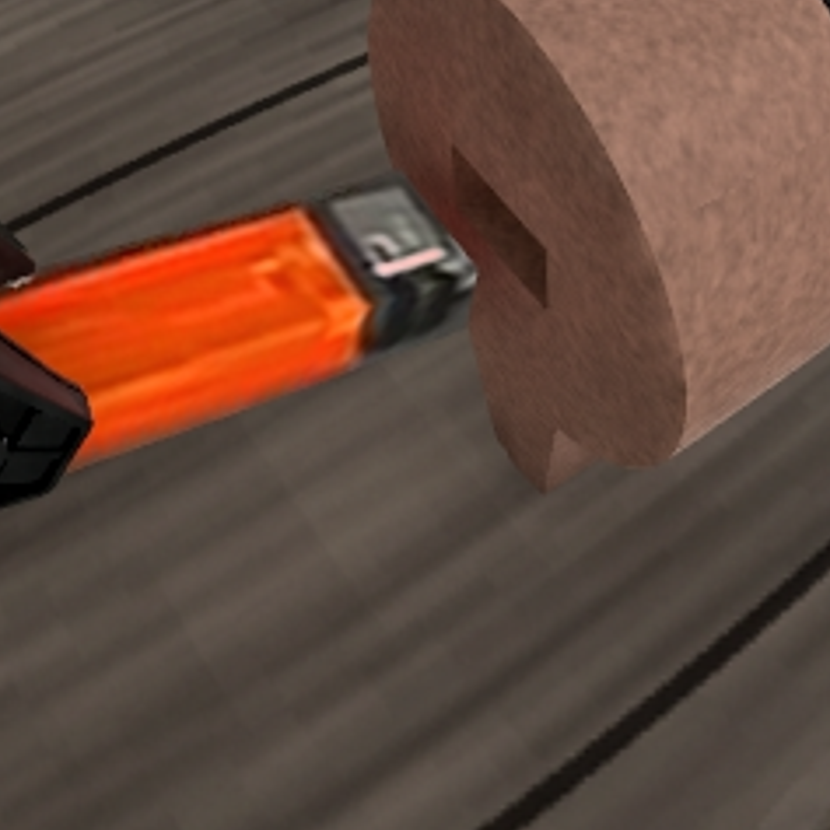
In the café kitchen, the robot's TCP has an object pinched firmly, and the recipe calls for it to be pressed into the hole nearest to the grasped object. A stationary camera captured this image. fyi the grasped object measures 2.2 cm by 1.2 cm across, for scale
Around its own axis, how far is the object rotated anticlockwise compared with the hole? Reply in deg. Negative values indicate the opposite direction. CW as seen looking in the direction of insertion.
-1

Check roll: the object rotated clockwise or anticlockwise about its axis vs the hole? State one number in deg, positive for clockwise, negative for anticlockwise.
1

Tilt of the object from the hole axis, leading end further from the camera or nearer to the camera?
further

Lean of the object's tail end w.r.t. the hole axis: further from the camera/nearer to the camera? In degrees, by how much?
nearer, 10 degrees

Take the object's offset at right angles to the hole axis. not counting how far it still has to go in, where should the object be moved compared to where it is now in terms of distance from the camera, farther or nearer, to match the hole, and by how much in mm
nearer, 16 mm

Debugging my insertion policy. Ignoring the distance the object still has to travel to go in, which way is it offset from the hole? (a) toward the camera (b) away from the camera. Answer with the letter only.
b

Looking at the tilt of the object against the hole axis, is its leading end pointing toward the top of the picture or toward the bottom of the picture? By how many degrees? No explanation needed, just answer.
down, 9 degrees
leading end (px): (432, 248)
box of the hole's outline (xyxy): [451, 141, 547, 312]
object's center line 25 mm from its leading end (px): (276, 297)
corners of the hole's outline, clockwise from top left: (451, 141), (547, 250), (547, 312), (456, 205)
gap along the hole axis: 5 mm
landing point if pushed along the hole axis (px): (460, 233)
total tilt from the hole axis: 13 degrees
